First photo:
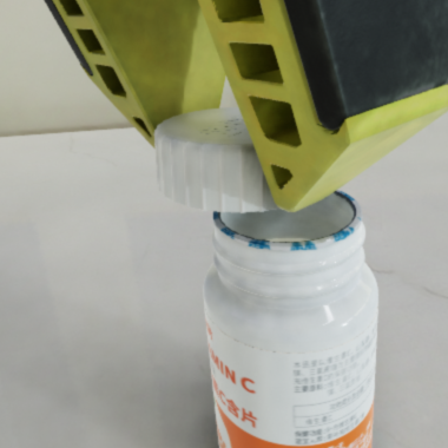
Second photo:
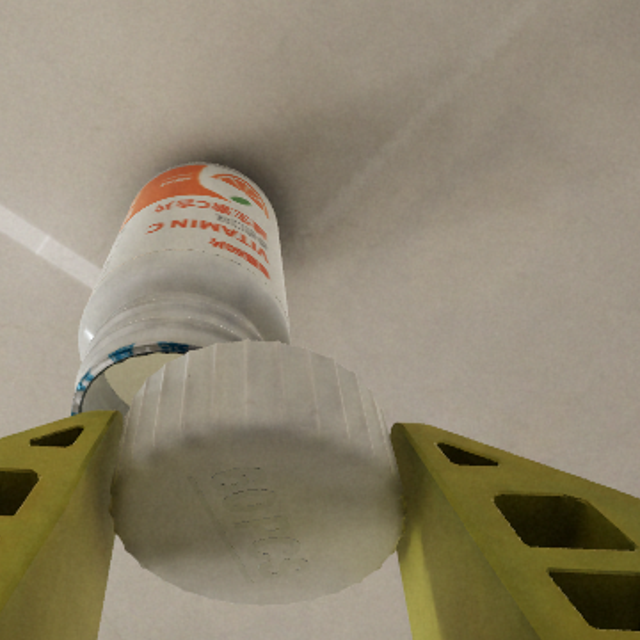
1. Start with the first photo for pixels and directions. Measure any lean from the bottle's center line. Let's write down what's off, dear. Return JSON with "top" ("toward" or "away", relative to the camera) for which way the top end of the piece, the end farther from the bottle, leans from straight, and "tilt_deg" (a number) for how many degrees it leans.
{"top": "away", "tilt_deg": 3}
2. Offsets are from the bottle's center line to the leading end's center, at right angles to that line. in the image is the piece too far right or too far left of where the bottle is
too far left
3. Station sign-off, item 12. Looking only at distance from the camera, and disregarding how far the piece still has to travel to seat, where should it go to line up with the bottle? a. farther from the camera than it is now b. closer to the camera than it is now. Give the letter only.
b
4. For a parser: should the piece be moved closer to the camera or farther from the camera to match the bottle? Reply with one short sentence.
It should be moved closer to the camera.
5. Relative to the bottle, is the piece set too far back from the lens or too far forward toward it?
Too far back from the lens, 8.8 mm.
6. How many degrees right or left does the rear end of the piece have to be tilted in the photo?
2° left.
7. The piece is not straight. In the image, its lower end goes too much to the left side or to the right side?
left
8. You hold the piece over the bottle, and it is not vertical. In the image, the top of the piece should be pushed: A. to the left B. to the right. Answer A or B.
A
